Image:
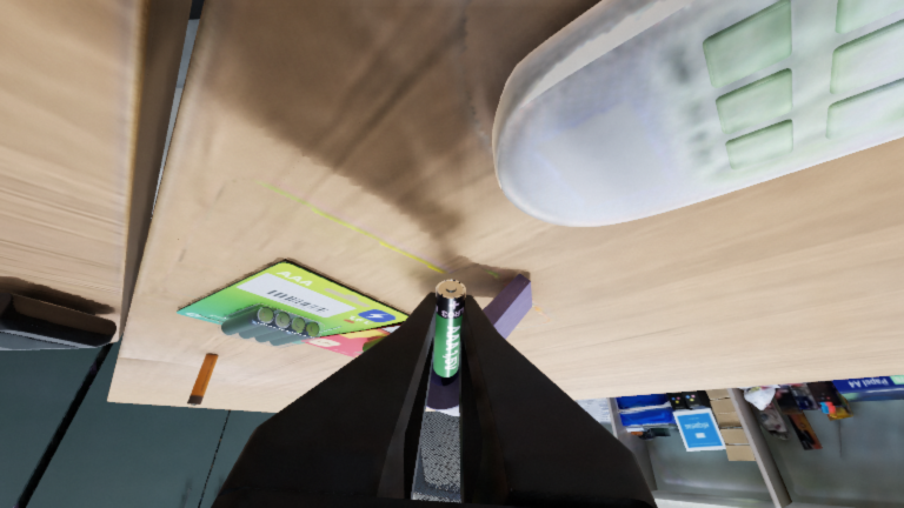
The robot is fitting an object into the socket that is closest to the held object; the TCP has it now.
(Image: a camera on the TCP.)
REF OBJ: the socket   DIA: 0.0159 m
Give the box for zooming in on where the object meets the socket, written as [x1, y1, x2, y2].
[370, 280, 500, 410]
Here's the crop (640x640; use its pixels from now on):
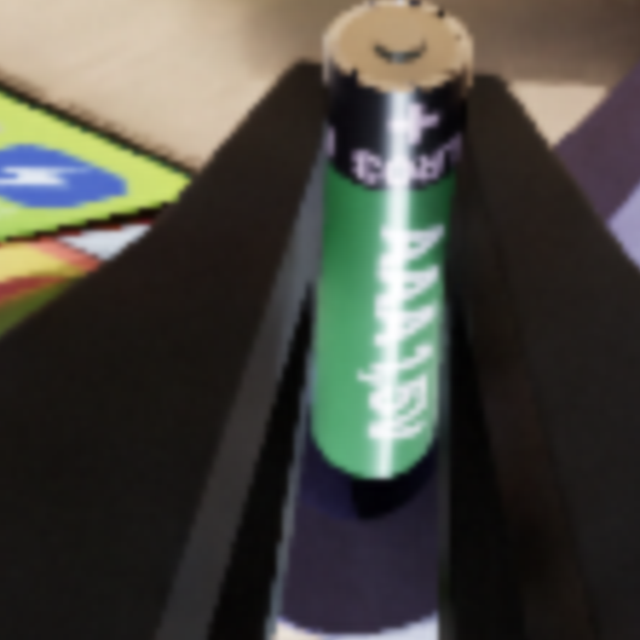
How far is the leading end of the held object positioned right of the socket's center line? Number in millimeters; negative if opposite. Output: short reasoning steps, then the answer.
Leading end at (373,426), socket at (359,424)
Gap along the axis ≈ 5.6 mm
Pushed straight in, it lands at (389,439)
Its miss has a component of 30.1 px right
Scale that way ≈ 11.05 px/mm
Offset = 30.1 / 11.05 = 2.7 mm
Final answer: 2.7
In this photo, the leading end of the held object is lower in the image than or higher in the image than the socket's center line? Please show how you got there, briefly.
Leading end at (373,426), socket at (359,424)
Gap along the axis ≈ 5.6 mm
Pushed straight in, it lands at (389,439)
Its miss has a component of 16.8 px down in the image
Scale that way ≈ 11.85 px/mm
Offset = 16.8 / 11.85 = 1.4 mm
Final answer: Lower
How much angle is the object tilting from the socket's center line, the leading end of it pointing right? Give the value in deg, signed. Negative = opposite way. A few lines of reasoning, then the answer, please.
Leading end at (373,426)
30 mm back along its center line: (389,179)
If it were straight, that would be at (264,339)
The difference has a component of 107.2 px right
At about 13.6 px/mm, that's 107.2 / 13.6 = 7.9 mm
Its tail end leans asin(7.9 / 30) = 15° that way, so its leading end points left
Final answer: -15
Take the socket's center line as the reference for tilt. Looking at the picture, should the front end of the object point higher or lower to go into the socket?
higher
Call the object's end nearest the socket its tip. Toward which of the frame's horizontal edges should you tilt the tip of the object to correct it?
Toward the top edge
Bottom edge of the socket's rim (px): (357,521)
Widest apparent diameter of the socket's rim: 190 px
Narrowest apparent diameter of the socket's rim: 172 px
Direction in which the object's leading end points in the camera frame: [-0.05, 0.81, 0.59]
